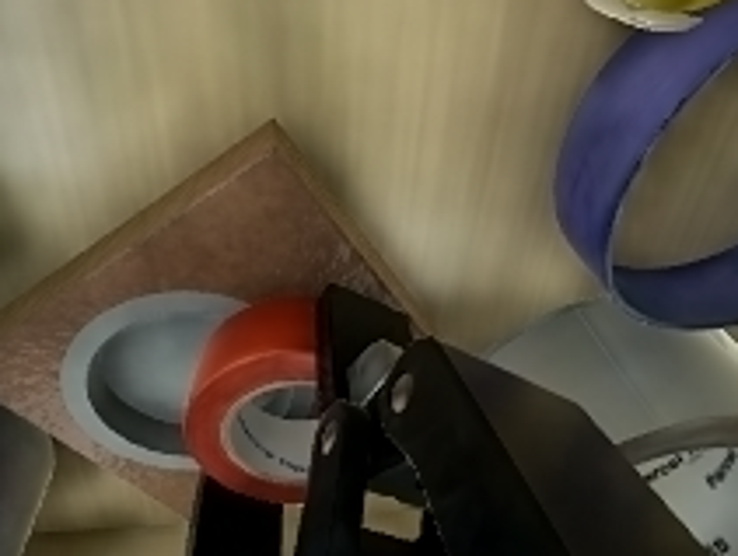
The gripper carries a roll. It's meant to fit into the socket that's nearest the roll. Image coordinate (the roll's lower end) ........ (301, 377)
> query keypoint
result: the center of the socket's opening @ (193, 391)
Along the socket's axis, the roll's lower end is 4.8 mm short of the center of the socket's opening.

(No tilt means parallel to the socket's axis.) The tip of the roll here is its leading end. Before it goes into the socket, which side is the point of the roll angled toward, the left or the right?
It's angled toward the right.
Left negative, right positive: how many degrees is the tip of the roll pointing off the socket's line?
4°
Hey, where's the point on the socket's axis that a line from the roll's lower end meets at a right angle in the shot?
(191, 404)
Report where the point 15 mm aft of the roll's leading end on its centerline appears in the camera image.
(299, 422)
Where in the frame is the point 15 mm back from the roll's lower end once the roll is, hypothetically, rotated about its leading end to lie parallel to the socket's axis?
(304, 423)
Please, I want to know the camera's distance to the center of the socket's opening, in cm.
16.1 cm
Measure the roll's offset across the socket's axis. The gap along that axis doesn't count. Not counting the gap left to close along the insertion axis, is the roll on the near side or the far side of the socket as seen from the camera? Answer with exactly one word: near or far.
near
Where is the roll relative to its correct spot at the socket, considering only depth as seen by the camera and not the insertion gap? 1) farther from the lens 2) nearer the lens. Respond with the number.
2
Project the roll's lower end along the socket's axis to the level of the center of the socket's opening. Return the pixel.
(300, 364)
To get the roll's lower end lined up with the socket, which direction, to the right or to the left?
left
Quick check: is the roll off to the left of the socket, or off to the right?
It's off to the right.
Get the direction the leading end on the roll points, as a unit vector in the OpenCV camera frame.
[-0.03, -0.53, 0.85]
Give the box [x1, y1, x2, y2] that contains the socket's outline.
[85, 312, 292, 456]
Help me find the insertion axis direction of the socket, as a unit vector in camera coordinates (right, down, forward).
[-0.11, -0.53, 0.84]
